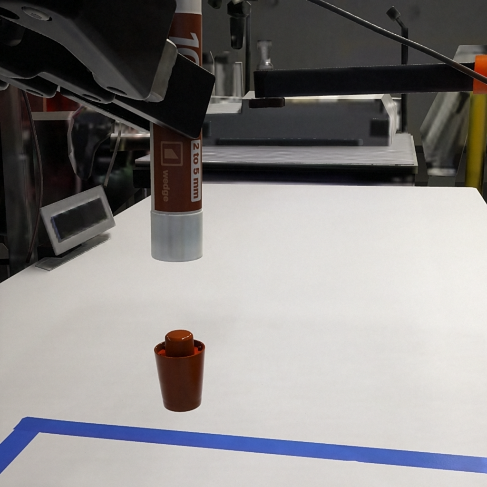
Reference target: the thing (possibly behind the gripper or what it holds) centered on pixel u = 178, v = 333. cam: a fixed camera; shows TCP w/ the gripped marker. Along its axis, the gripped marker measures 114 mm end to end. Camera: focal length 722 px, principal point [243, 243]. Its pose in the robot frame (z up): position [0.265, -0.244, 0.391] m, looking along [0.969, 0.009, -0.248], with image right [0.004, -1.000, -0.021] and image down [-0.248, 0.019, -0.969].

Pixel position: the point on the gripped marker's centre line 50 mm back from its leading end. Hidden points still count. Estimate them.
[175, 111]
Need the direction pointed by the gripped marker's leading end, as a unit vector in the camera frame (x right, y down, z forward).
[-0.01, 0.97, 0.24]
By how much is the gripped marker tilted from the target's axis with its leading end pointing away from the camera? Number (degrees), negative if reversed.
0
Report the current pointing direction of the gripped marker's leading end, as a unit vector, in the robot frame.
[-0.01, 0.03, -1.00]
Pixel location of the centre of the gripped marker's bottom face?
[177, 255]
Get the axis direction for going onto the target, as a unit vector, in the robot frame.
[0.00, 0.00, -1.00]
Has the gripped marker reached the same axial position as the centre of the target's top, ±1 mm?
no
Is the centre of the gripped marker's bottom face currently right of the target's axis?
yes
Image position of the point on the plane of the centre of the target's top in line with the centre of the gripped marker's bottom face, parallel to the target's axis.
[180, 337]
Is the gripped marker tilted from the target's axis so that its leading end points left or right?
left
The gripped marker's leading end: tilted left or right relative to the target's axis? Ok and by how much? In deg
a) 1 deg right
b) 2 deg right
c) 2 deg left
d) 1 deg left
c
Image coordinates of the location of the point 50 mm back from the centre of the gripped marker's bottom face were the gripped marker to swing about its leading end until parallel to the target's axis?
[170, 112]
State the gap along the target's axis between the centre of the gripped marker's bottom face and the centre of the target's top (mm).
30.7 mm
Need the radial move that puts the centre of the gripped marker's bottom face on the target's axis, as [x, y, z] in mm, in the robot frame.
[3.6, 1.0, 0.0]
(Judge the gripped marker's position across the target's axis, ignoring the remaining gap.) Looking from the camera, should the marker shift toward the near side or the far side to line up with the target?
Far side
